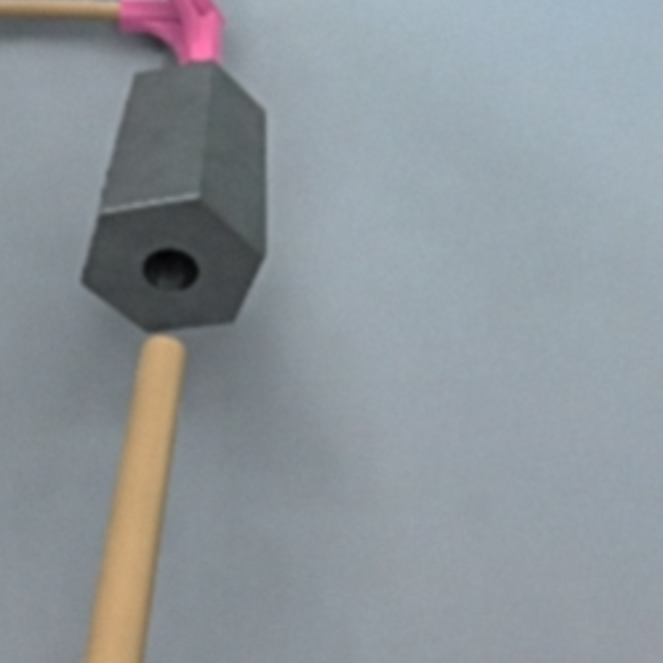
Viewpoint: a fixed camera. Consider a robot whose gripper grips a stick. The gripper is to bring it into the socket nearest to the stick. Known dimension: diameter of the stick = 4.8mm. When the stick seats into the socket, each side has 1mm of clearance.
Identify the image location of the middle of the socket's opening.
(170, 270)
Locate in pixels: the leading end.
(164, 350)
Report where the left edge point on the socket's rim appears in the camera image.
(141, 267)
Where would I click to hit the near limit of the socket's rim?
(173, 248)
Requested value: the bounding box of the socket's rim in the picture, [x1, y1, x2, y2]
[142, 248, 198, 291]
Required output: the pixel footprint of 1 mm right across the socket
8.4
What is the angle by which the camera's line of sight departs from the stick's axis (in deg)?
46°
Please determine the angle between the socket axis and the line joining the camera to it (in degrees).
41°
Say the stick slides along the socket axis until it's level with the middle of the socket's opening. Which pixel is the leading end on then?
(176, 251)
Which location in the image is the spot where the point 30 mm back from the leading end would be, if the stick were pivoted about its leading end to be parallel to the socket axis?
(134, 612)
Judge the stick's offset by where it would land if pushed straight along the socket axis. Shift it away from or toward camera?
Away
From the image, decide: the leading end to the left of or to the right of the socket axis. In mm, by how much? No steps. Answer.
right, 0.4 mm
